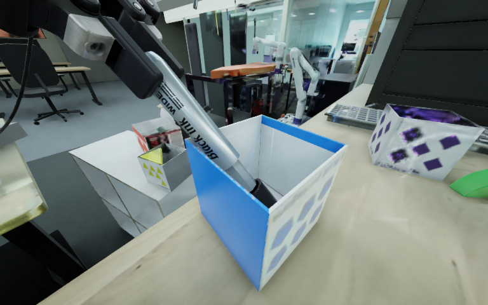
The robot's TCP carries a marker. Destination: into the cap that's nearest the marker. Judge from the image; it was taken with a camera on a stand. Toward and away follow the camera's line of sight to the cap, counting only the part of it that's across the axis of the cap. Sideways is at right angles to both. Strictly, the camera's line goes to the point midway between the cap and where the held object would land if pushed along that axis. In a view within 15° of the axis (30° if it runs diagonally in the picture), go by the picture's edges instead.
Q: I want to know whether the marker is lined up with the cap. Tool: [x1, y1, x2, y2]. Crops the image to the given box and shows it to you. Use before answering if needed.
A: [200, 130, 300, 230]
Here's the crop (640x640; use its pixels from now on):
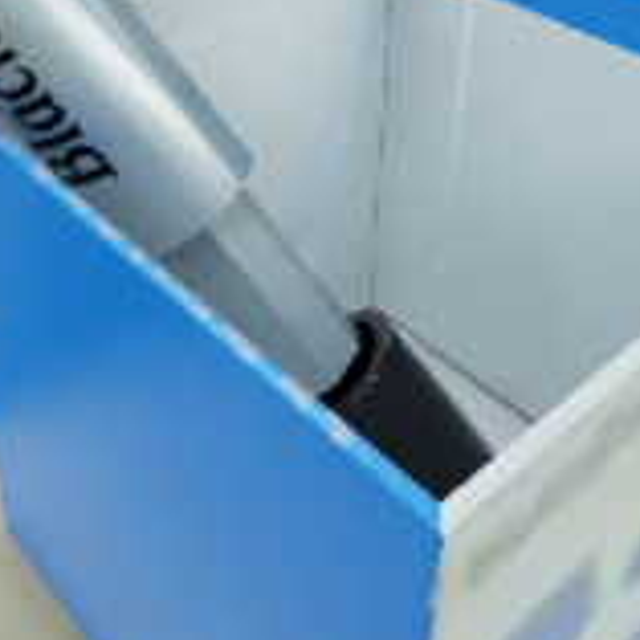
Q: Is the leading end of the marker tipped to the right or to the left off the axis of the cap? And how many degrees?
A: Left, 1 degree
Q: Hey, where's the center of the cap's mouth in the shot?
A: (324, 368)
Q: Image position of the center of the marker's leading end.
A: (312, 365)
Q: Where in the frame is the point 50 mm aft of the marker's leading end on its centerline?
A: (78, 86)
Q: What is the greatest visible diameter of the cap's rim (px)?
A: 128 px
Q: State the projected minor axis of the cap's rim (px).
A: 64 px
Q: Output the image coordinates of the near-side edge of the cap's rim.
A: (347, 394)
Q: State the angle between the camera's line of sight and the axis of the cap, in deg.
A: 60 degrees
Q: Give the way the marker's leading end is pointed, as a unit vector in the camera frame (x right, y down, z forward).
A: [0.58, 0.75, 0.31]
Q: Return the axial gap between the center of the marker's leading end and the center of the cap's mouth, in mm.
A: 2 mm
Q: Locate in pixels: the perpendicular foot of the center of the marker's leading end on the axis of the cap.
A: (314, 357)
